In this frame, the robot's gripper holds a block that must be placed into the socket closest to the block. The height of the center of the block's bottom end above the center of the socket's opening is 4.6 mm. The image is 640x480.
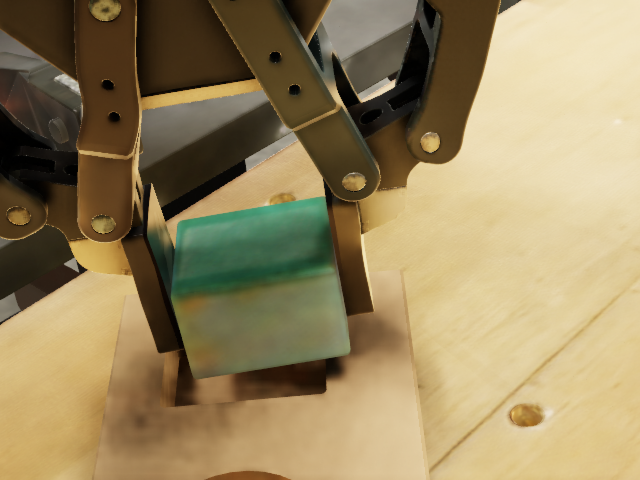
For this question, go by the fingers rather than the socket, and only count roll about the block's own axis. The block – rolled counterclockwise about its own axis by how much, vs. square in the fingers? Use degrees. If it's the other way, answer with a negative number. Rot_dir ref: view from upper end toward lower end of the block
0
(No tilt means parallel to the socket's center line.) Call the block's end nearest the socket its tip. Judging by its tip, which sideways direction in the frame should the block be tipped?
Left
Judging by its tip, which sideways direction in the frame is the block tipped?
Right
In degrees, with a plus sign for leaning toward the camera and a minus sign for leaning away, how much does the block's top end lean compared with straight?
-4°
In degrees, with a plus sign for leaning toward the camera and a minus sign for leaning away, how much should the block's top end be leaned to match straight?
+4°
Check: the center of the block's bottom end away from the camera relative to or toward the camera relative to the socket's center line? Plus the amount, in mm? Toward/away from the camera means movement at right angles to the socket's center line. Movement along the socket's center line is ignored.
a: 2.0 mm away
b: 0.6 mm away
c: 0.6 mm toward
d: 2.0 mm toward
a
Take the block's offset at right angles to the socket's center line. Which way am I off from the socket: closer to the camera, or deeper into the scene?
Deeper into the scene.
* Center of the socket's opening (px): [244, 350]
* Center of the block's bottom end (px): [271, 327]
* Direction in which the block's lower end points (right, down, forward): [0.17, 0.85, 0.50]
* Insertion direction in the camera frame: [0.10, 0.82, 0.56]
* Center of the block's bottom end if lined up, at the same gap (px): [242, 336]
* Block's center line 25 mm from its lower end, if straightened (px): [258, 247]
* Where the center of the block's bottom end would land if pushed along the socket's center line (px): [273, 341]
